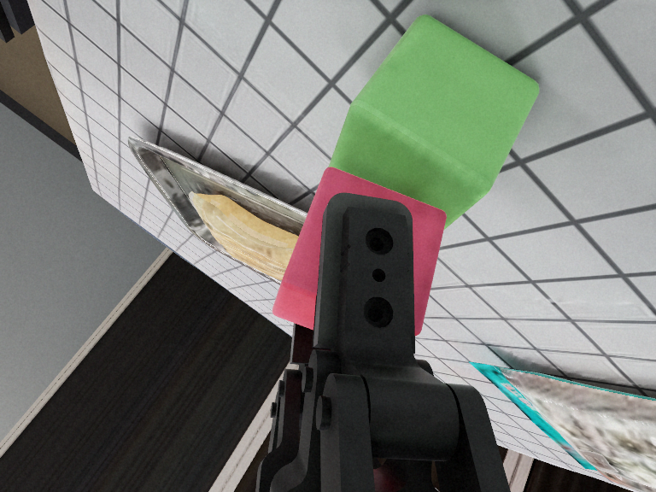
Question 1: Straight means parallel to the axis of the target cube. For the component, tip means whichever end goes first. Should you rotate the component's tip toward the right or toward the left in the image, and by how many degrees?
Toward the right, 13°
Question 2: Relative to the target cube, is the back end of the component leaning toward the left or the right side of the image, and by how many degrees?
Toward the right side, 13 degrees
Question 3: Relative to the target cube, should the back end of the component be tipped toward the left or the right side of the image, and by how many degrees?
Toward the left side, 13 degrees
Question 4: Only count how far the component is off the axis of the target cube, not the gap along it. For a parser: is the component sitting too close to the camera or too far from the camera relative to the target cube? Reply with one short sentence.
It is too close to the camera.
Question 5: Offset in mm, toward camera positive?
7 mm
